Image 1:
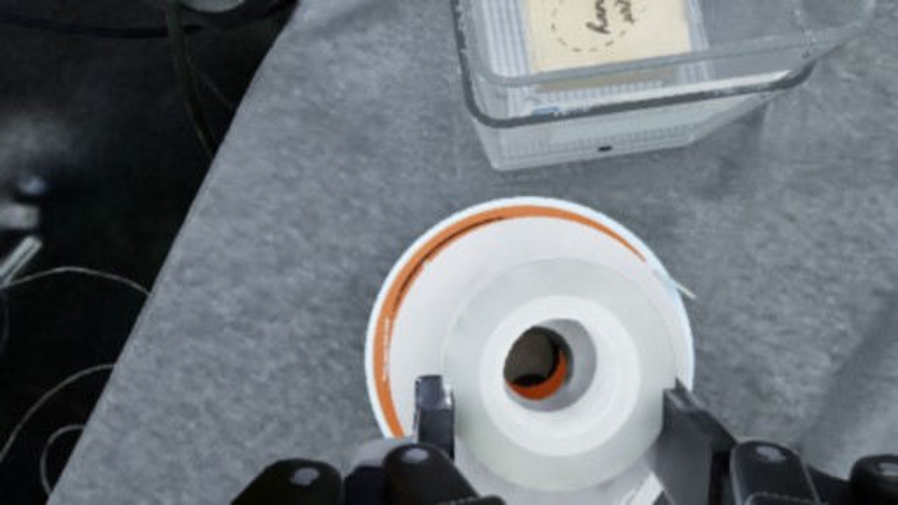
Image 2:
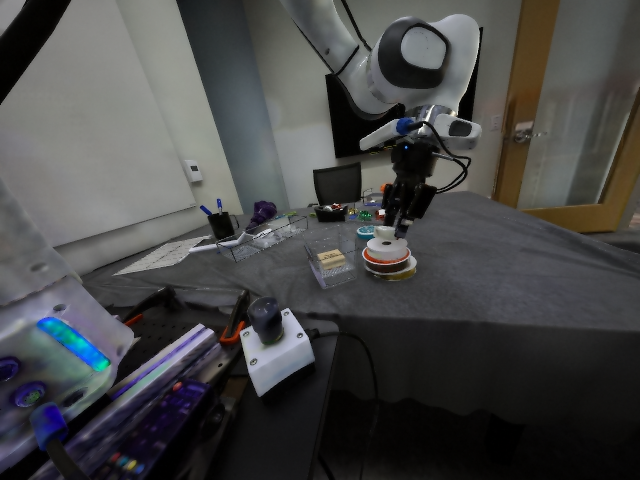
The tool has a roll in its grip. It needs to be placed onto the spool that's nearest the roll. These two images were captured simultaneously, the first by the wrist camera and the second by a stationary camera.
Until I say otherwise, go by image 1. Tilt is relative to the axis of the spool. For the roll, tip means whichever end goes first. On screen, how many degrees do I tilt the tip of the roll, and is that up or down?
11.8°, down

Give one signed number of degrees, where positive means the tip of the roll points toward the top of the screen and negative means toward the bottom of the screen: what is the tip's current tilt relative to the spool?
11.8

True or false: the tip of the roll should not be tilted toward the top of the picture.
True

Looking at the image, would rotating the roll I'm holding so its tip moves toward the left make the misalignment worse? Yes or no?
Yes

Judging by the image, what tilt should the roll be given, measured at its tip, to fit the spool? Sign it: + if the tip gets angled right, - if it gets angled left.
3.6°

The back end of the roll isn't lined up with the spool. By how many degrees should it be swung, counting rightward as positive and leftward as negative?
-3.6°
